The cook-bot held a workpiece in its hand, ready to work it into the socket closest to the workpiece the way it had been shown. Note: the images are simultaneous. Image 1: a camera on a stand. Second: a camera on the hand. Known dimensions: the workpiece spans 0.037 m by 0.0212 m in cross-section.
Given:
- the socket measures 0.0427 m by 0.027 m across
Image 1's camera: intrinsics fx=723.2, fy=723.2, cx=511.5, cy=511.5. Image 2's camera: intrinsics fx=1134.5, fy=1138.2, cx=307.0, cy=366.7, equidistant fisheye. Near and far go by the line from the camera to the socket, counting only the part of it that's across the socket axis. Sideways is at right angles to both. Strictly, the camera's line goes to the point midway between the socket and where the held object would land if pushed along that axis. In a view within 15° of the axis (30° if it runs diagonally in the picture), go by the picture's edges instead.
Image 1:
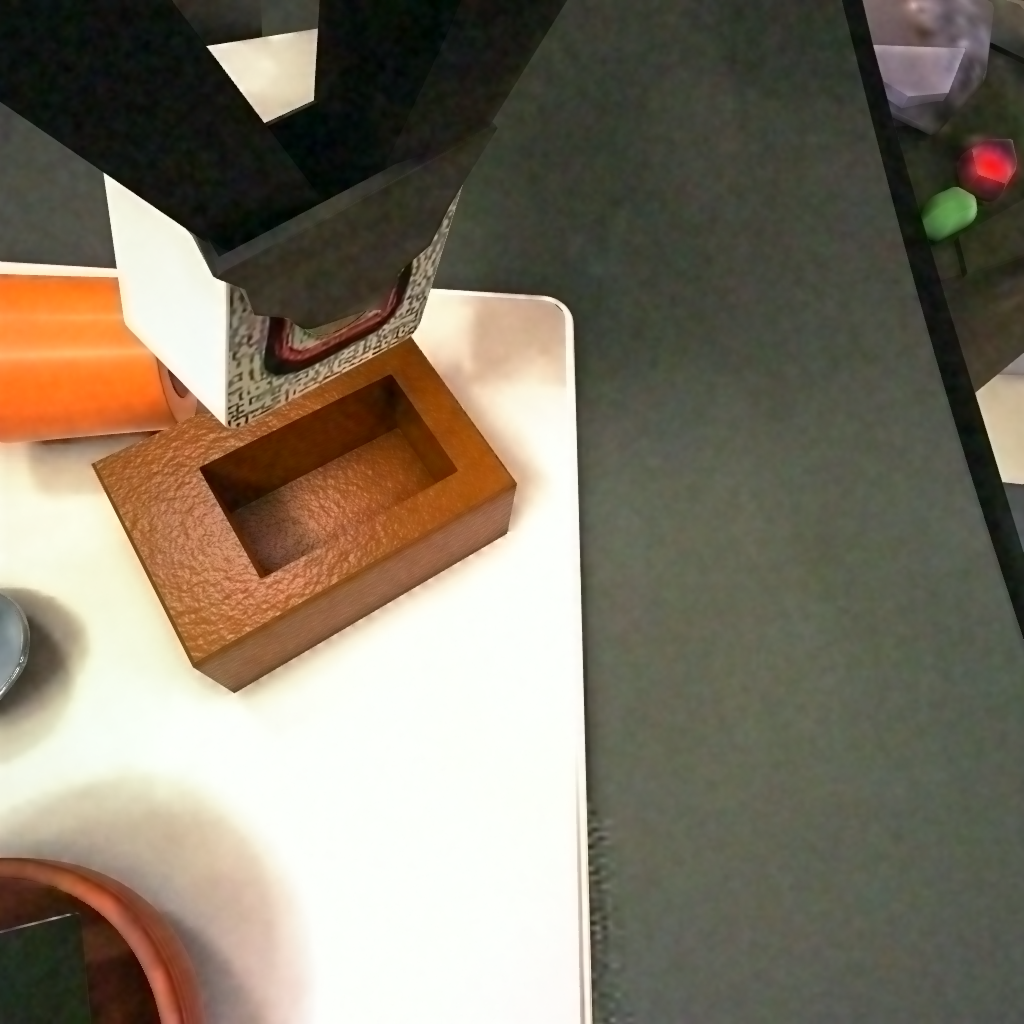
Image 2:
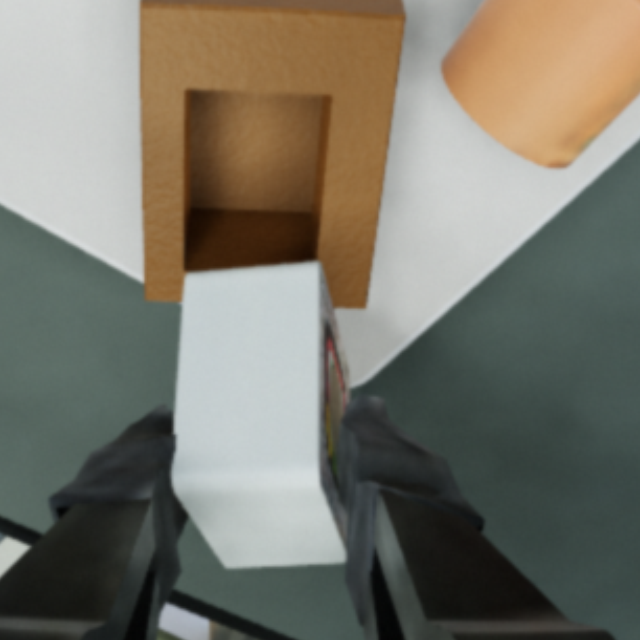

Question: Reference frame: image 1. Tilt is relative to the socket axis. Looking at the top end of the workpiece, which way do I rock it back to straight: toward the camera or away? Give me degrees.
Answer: Toward the camera, 3.2°
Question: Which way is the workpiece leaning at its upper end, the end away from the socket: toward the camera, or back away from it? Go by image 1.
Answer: Back away from it
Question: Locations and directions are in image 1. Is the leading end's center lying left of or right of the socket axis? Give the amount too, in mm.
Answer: 0.3 mm left
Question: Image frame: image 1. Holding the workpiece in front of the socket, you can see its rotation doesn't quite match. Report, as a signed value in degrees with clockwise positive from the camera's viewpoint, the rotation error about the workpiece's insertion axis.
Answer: -13.4 degrees
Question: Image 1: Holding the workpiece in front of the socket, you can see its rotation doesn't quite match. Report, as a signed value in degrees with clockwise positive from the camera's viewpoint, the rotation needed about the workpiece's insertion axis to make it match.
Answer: +13.4 degrees
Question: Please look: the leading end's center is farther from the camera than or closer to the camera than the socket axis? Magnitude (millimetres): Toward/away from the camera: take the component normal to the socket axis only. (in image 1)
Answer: 3.8 mm farther
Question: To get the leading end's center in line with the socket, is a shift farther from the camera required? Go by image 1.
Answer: no
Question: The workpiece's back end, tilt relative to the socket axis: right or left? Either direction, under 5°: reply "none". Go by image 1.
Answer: right
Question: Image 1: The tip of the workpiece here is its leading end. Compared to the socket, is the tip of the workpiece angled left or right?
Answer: Left.
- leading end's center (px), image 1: (283, 334)
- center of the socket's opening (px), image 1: (330, 469)
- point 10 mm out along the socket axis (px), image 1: (322, 444)
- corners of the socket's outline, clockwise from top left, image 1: (198, 467), (391, 373), (458, 471), (260, 579)
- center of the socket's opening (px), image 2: (253, 187)
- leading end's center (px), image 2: (273, 321)
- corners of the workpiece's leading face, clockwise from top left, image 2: (185, 266), (319, 254), (349, 368), (234, 377)
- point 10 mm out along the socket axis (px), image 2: (252, 218)
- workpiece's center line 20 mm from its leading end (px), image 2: (270, 429)
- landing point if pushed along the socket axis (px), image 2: (273, 190)
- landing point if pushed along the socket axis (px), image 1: (323, 453)
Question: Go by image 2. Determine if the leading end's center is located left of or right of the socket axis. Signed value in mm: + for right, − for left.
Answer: 3.8
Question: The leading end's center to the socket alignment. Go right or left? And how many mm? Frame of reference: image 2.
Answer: 3.8 mm left
